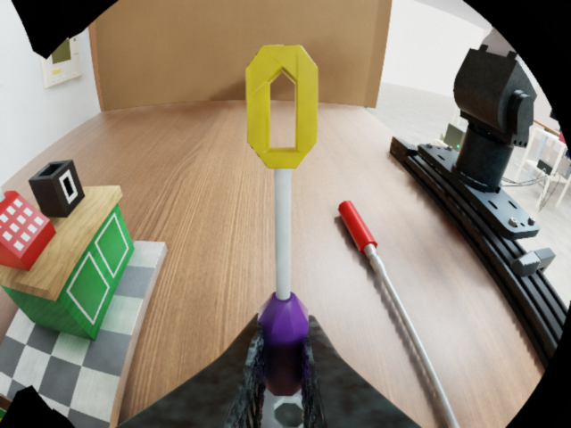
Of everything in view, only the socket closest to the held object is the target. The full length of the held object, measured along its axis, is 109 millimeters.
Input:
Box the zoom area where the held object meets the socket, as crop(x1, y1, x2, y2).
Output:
crop(180, 218, 390, 428)
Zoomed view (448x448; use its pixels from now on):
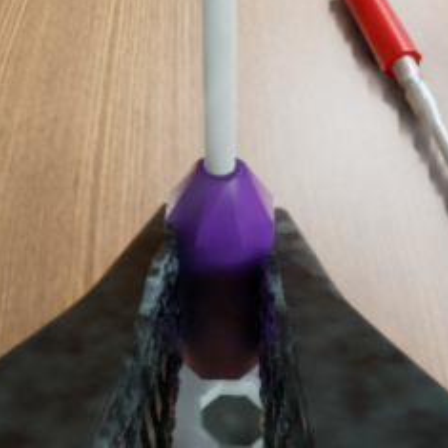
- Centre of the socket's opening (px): (236, 413)
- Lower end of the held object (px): (221, 351)
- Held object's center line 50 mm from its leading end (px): (219, 141)
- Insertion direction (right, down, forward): [-0.05, 0.80, 0.60]
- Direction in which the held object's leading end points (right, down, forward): [0.00, 0.93, 0.36]

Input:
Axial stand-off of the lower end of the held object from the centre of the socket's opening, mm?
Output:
Unclear from nearly end-on: about 20 to 35 mm. A side view would settle it.
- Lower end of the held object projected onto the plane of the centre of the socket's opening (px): (215, 388)

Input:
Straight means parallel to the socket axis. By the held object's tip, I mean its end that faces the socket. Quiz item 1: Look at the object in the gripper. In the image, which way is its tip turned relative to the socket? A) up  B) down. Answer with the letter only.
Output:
B

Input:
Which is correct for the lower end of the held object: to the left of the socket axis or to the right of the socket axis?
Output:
Left

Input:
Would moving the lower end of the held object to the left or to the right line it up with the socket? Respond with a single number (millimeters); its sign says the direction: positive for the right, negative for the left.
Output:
4.9

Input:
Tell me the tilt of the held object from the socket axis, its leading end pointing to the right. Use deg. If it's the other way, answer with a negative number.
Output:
3

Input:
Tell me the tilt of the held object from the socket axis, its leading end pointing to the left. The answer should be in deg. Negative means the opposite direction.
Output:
-3

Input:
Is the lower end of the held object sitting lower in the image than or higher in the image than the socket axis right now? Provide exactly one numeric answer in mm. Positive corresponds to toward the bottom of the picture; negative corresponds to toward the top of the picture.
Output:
-6.3

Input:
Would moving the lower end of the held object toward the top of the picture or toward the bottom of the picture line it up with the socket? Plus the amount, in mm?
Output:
Down, 6.3 mm
